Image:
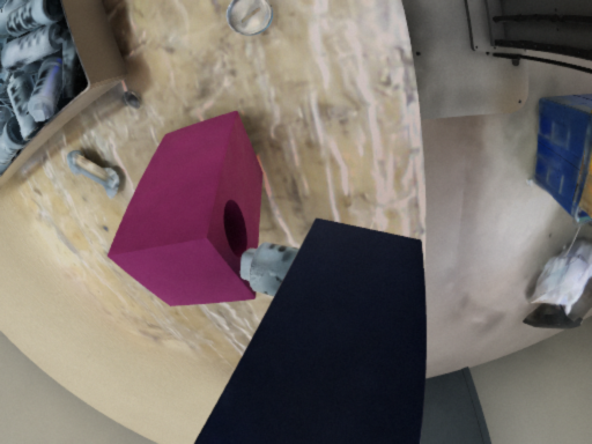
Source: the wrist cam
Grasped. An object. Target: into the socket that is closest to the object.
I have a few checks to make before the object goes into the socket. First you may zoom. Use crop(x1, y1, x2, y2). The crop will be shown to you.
crop(140, 150, 380, 390)
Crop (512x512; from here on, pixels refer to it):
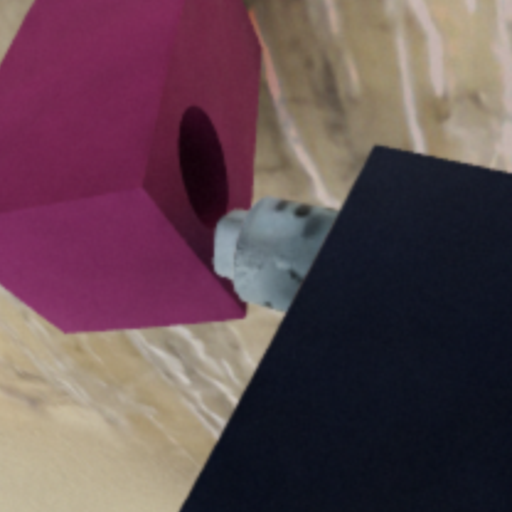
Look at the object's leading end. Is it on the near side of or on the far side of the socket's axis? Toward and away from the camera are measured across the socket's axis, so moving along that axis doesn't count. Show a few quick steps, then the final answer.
Leading end at (223, 240), socket at (205, 167)
Gap along the axis ≈ 2.6 mm
Pushed straight in, it lands at (205, 242)
Its miss has a component of 12.7 px to the near side
Scale that way ≈ 2.72 px/mm
Offset = 12.7 / 2.72 = 4.7 mm
Final answer: near side
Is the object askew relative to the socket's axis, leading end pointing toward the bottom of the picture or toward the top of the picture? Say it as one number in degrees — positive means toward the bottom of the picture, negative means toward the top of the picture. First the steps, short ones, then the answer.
Leading end at (223, 240)
10 mm back along its center line: (295, 257)
If it were straight, that would be at (297, 228)
The difference has a component of 27.8 px toward the bottom of the picture
At about 7.96 px/mm, that's 27.8 / 7.96 = 3.5 mm
Its rear end leans asin(3.5 / 10) = 20° that way, so its leading end points toward the top of the picture
Final answer: -20
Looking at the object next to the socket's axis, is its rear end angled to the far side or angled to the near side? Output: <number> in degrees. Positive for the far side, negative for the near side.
-5
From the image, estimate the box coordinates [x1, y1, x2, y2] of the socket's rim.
[178, 105, 228, 229]
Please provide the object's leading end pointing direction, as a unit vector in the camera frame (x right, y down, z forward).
[-0.96, -0.18, 0.23]
